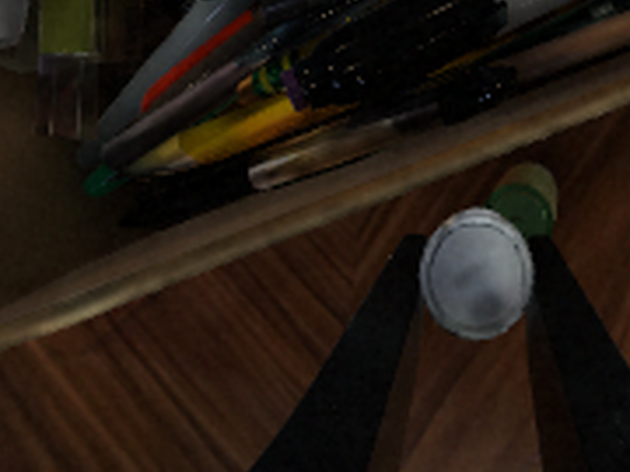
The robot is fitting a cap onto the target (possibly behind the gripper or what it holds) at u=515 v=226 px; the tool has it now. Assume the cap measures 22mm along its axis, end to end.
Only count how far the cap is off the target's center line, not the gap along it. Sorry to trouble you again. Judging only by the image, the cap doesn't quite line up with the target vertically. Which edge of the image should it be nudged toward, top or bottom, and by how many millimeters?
Bottom, 2.5 mm
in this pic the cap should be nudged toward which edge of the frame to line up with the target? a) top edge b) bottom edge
b
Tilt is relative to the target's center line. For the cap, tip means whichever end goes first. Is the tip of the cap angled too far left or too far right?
Too far left
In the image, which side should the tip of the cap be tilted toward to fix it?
Right
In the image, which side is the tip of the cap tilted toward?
Left
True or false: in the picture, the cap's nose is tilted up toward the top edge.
False
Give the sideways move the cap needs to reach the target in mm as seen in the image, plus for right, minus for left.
+5.1 mm
